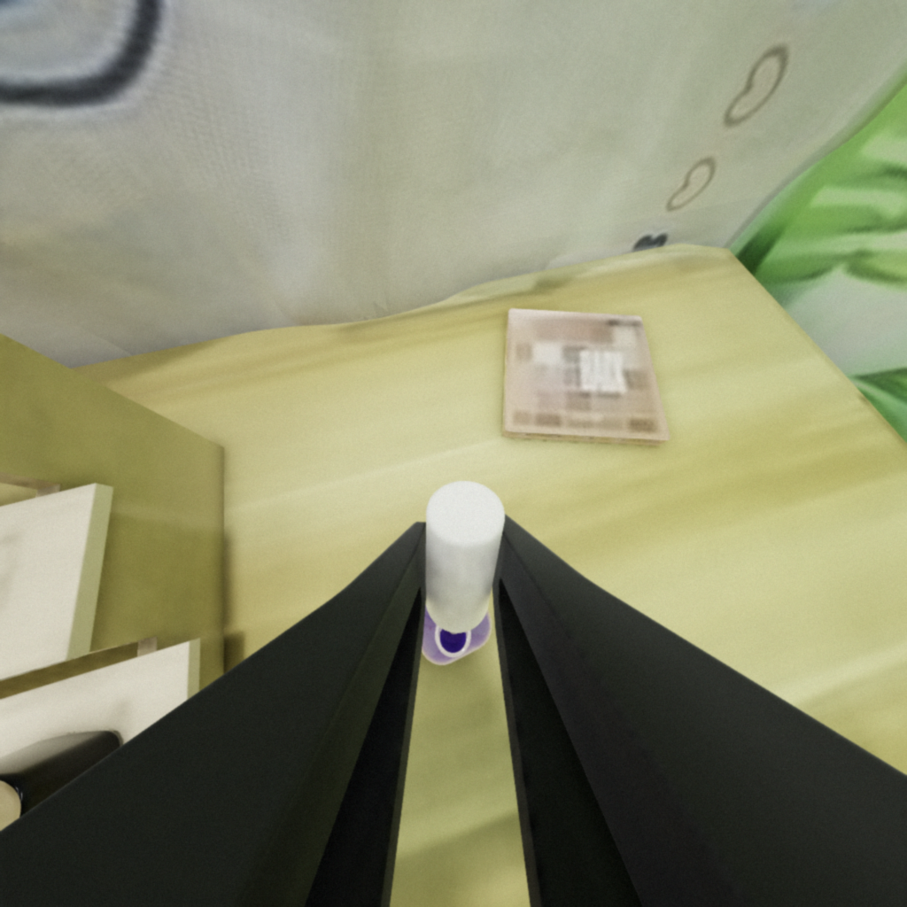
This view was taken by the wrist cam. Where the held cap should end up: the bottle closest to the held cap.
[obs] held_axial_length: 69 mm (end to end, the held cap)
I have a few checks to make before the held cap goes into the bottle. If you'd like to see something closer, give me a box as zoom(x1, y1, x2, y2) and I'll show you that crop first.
zoom(390, 570, 530, 710)
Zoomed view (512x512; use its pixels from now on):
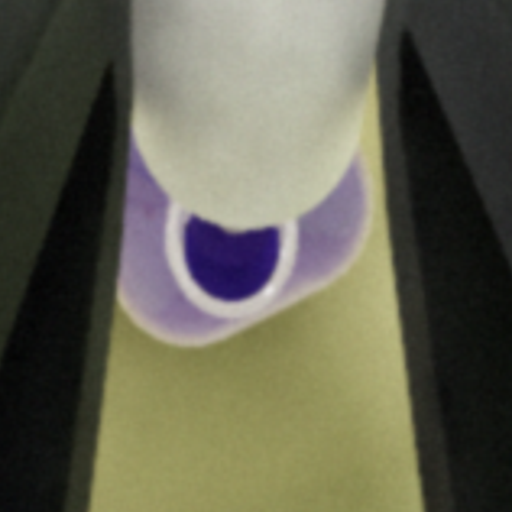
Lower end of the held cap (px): [235, 214]
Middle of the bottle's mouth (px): [231, 244]
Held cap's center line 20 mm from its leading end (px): [242, 136]
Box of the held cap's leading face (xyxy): [213, 190, 256, 238]
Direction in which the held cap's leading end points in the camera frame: [-0.03, 0.73, 0.68]
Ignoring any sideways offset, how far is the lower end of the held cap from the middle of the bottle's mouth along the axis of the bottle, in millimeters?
Hard to tell from nearly end-on: roughly 0 to 9 mm. A side view would settle it.
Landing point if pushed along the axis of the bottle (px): [234, 206]
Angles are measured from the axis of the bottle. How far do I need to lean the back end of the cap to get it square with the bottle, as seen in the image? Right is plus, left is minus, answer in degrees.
-2°
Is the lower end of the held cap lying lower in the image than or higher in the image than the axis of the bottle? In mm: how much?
Higher, 3.2 mm
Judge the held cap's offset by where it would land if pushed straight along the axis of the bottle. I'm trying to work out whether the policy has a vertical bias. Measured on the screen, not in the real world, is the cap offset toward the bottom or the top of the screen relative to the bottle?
Top
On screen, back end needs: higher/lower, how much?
Lower, 26°
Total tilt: 26 degrees
